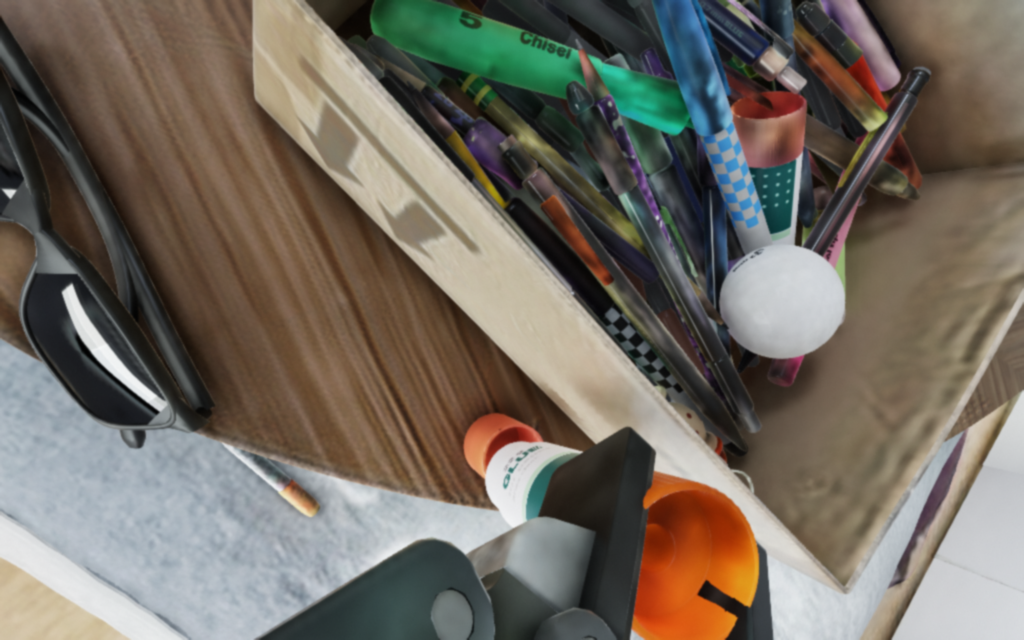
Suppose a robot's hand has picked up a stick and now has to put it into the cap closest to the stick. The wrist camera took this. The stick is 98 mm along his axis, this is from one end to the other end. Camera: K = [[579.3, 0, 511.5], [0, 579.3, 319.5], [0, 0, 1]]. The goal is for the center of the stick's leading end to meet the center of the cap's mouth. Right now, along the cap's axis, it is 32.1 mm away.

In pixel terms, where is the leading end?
(520, 478)
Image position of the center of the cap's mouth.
(515, 458)
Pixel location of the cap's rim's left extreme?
(485, 461)
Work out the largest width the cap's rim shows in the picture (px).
65 px
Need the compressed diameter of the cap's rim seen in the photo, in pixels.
56 px
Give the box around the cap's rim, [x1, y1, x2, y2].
[485, 427, 543, 489]
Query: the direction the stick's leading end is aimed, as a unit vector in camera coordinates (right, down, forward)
[-0.26, 0.12, 0.96]
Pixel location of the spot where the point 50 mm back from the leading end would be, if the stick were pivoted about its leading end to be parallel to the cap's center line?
(601, 537)
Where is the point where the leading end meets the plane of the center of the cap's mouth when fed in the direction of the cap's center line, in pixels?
(487, 454)
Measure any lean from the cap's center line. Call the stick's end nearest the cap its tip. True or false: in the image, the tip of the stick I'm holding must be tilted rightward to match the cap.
False
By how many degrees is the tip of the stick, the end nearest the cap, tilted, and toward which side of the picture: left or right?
7° to the right
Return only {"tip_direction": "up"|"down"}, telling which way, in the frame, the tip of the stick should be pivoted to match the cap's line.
{"tip_direction": "up"}
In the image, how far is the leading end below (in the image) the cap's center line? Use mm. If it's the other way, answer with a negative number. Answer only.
-2.8
